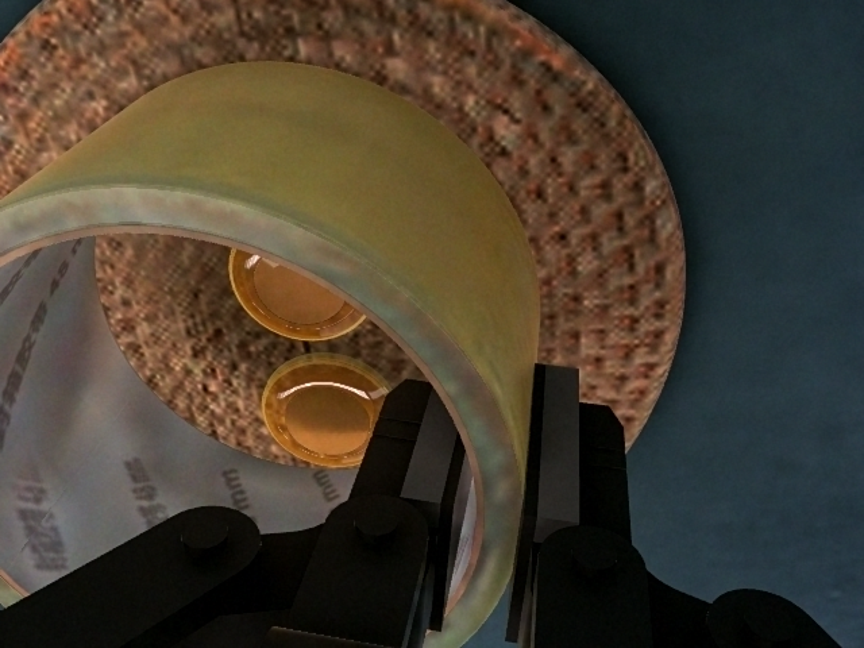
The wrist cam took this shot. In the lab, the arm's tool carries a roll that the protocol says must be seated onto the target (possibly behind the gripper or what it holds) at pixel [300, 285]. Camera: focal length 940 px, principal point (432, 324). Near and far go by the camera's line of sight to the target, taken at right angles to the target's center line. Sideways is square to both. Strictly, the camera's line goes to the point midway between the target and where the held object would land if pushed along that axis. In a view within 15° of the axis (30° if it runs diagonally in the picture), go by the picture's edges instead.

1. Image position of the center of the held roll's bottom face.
(296, 304)
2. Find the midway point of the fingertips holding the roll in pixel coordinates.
(501, 435)
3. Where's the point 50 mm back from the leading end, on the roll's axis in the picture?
(201, 478)
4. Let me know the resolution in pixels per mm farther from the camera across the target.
4.3
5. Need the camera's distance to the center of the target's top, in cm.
18.8 cm
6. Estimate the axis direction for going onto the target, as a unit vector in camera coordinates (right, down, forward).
[0.08, -0.53, 0.84]
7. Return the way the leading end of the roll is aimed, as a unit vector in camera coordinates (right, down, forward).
[0.14, -0.50, 0.85]
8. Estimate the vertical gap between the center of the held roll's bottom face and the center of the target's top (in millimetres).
12.4 mm
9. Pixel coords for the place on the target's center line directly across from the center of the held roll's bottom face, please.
(286, 318)
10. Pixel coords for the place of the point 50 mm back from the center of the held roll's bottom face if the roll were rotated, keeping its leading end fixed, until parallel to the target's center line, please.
(223, 489)
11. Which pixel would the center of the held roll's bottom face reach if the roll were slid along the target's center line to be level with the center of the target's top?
(309, 271)
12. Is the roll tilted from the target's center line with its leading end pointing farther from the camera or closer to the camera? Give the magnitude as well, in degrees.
0°
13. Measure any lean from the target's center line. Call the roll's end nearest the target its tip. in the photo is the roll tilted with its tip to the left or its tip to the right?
right
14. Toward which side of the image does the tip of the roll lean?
Right
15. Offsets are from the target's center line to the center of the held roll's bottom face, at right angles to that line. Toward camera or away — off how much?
3.8 mm toward the camera.
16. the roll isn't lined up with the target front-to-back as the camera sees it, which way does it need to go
back, away from the camera
